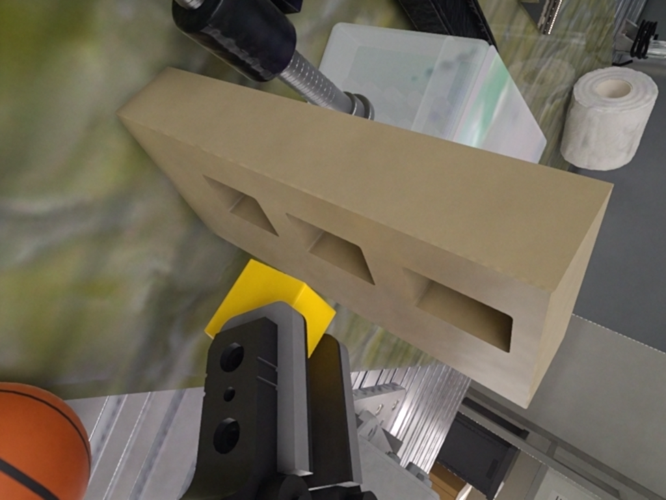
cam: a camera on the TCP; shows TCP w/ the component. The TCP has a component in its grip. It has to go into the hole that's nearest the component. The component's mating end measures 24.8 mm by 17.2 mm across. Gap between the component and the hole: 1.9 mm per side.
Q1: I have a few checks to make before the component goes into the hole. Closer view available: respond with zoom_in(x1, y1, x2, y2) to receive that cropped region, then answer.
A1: zoom_in(170, 150, 390, 370)
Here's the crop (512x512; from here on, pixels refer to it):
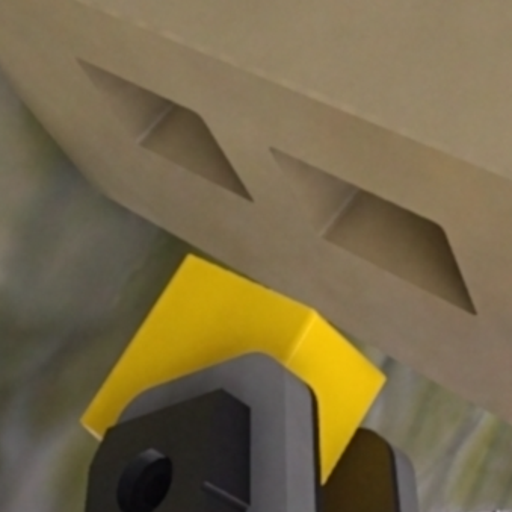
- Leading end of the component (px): (286, 314)
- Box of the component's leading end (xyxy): [185, 252, 390, 378]
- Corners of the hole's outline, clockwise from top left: (266, 144), (442, 225), (478, 317), (318, 236)
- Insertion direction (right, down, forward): [0.59, -0.74, 0.33]
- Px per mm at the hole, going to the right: 7.8
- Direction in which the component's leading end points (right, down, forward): [0.52, -0.81, 0.26]
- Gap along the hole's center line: 0.0157 m
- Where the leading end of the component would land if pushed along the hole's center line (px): (362, 220)
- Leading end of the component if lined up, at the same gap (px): (298, 325)

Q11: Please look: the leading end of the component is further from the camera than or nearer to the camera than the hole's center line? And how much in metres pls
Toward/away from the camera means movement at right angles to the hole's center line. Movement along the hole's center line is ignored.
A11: 0.0007 m nearer

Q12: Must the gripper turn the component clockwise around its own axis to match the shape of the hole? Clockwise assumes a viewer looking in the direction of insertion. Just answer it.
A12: Yes

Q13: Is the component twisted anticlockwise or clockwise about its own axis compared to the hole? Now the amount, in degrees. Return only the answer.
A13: 10° anticlockwise

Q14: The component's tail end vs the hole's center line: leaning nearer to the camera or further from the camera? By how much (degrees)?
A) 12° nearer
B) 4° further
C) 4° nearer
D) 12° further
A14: B

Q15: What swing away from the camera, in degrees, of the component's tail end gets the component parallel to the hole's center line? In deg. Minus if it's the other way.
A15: -4
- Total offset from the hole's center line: 0.0021 m
